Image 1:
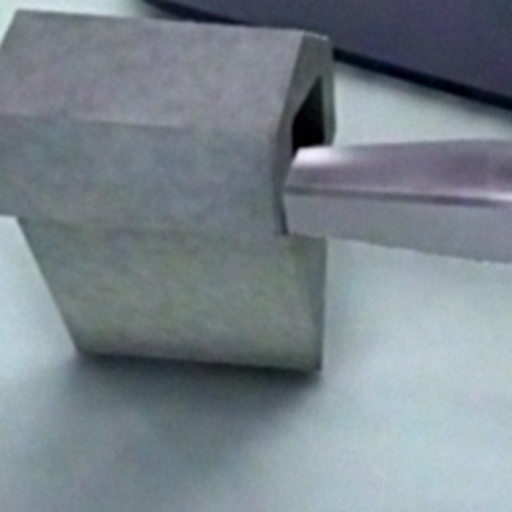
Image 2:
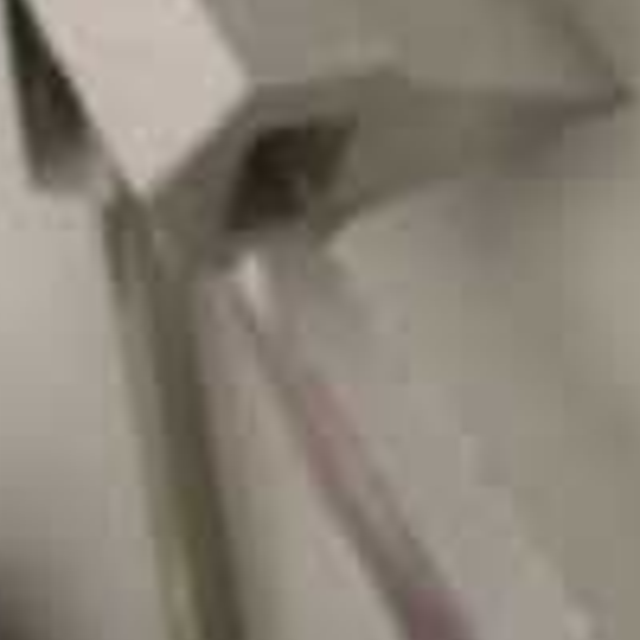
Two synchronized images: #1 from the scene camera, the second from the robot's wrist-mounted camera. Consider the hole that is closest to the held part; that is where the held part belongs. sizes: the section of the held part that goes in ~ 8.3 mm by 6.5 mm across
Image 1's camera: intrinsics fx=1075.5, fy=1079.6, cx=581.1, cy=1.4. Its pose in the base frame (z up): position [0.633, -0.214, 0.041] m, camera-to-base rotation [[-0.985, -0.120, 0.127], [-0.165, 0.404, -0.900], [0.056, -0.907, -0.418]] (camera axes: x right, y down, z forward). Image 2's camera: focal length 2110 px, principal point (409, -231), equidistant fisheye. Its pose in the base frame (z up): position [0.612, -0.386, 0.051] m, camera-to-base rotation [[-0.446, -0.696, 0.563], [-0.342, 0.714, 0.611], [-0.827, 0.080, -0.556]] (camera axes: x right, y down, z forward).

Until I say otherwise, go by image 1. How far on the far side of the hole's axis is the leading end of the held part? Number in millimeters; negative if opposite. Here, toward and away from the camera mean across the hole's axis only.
-6.2
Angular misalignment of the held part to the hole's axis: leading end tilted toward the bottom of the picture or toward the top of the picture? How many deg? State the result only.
Down, 1°
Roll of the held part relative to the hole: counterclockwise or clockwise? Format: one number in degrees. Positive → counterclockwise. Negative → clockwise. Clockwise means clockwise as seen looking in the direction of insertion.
5
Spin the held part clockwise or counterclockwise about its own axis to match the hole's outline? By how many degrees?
Clockwise, 5°
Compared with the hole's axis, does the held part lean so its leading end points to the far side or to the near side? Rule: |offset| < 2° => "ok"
ok
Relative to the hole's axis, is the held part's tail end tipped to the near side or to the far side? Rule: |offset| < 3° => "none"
none
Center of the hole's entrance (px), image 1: (308, 132)
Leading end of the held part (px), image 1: (293, 189)
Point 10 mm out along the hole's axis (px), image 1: (421, 140)
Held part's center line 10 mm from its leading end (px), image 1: (414, 195)
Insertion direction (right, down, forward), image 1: [-1.00, -0.07, 0.02]
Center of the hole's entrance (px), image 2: (289, 175)
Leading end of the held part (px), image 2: (271, 268)
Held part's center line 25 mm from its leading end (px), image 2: (462, 594)
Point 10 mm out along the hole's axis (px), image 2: (368, 300)
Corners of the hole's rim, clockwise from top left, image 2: (254, 133), (363, 112), (321, 214), (216, 236)
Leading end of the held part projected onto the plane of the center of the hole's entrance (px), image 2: (265, 256)
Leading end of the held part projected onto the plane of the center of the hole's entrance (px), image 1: (282, 188)
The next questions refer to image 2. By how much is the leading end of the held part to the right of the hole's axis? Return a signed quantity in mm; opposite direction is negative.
-3.9
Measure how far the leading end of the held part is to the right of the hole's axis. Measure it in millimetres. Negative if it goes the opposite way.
-3.9
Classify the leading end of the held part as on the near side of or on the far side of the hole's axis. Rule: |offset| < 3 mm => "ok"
Far side
